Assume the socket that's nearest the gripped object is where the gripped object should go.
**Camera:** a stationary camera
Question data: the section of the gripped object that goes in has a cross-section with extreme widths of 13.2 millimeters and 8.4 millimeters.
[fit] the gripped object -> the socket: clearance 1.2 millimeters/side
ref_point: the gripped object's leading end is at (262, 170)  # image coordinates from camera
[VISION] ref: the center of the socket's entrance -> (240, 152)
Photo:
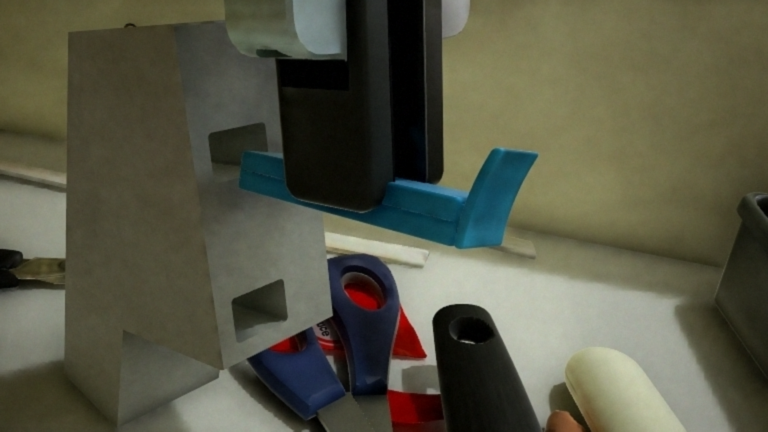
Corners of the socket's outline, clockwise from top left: (207, 133), (264, 121), (270, 169), (214, 184)
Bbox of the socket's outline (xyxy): [207, 121, 270, 184]
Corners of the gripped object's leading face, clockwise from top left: (240, 149), (287, 153), (283, 189), (236, 188)
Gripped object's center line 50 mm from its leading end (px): (454, 213)
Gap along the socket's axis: 6.4 mm
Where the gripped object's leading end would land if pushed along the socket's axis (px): (243, 168)
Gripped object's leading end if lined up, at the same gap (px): (259, 154)
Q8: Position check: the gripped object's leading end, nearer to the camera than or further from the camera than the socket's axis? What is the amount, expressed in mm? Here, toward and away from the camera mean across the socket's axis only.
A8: Further, 1.4 mm
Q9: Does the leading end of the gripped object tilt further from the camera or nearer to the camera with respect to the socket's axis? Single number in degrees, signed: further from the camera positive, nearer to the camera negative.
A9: -1
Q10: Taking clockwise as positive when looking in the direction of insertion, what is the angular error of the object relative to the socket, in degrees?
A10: 14°
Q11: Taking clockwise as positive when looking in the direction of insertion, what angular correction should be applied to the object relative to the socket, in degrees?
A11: -14°
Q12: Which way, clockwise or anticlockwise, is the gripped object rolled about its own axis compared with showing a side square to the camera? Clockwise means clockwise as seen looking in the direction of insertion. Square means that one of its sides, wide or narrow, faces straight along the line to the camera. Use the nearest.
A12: Anticlockwise
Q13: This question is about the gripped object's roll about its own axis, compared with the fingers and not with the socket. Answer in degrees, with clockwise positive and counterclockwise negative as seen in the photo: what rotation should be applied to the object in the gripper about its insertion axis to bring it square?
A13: -14°
